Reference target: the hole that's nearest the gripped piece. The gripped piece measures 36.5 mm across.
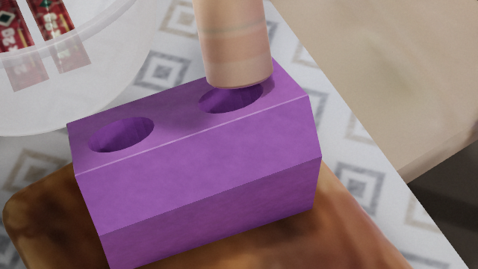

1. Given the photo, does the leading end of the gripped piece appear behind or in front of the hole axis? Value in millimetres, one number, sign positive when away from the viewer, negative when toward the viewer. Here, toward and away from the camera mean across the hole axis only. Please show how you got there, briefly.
Leading end at (240, 79), hole at (230, 96)
Gap along the axis ≈ 8.4 mm
Pushed straight in, it lands at (244, 92)
Its miss has a component of 0.0 px away from the viewer
Scale that way ≈ 0.75 px/mm
Offset = 0.0 / 0.75 = 0.0 mm
Final answer: 0.0
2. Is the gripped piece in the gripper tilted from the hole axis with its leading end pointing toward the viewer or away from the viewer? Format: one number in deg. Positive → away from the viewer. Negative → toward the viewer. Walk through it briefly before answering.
If it were straight, the gripped piece would be seen about 67° from end-on
It's seen about 73° from end-on
Its tail end leans 73 - 67 = 6° away from the viewer, so its leading end points toward the viewer
Final answer: -6
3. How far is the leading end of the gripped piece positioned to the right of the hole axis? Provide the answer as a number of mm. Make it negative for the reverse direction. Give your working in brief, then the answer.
Leading end at (240, 79), hole at (230, 96)
Gap along the axis ≈ 8.4 mm
Pushed straight in, it lands at (244, 92)
Its miss has a component of 14.6 px to the right
Scale that way ≈ 1.81 px/mm
Offset = 14.6 / 1.81 = 8.1 mm
Final answer: +8.1
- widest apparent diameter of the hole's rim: 68 px
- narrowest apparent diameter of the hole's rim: 28 px
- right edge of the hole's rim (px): (263, 87)
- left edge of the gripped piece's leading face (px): (209, 85)
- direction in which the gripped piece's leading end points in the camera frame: [0.16, 0.92, 0.35]
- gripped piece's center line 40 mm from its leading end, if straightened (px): (222, 11)
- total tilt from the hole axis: 8 degrees
